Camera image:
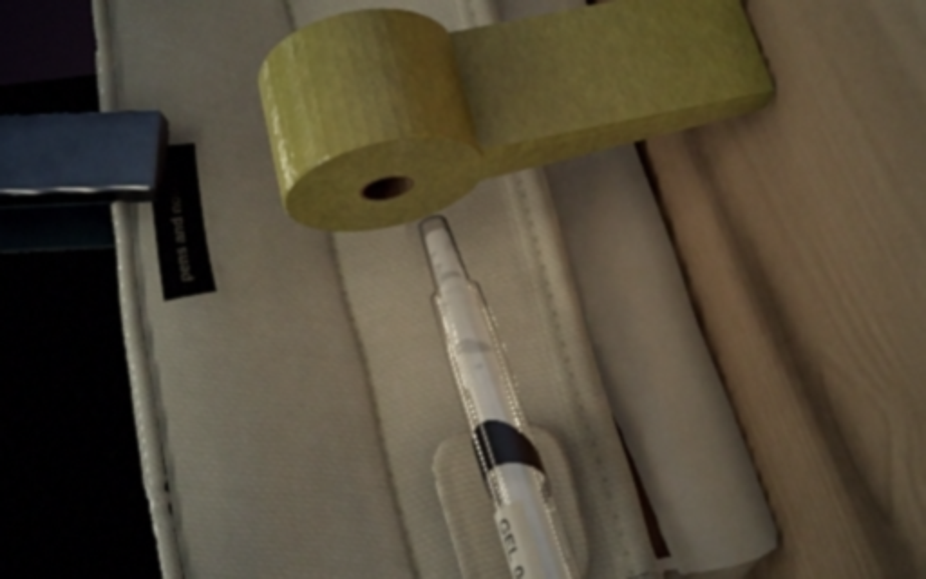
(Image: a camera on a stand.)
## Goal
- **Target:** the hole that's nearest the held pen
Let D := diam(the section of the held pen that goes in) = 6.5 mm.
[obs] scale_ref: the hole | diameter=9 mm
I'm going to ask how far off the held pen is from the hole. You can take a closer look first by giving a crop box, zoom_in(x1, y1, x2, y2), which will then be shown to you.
zoom_in(290, 150, 600, 460)
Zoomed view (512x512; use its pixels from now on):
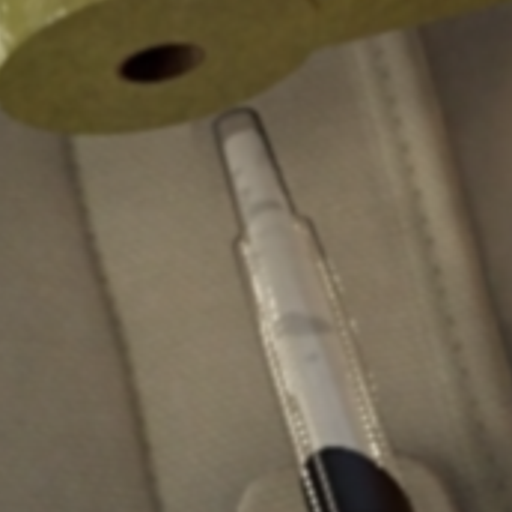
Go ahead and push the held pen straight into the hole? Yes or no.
No. Tilt the held pen's back end 3 deg to the left and 12 deg away from the viewer, pivoting on its leading end. Move the held pen 7 mm to the left and 6 mm toward the viewer. Then slide it straight in.
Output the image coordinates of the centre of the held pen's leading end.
[234, 120]
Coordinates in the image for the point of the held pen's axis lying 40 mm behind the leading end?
[336, 433]
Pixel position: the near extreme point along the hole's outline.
[155, 47]
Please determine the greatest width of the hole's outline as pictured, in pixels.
81 px
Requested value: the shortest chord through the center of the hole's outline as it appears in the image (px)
34 px
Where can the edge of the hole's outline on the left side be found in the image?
[120, 73]
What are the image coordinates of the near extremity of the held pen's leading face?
[231, 106]
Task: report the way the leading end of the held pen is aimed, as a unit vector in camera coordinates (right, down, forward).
[-0.27, -0.83, 0.49]
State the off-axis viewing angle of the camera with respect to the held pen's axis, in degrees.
57 deg
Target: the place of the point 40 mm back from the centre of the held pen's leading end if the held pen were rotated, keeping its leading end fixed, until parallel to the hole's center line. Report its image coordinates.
[319, 460]
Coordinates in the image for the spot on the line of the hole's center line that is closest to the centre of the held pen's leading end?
[171, 112]
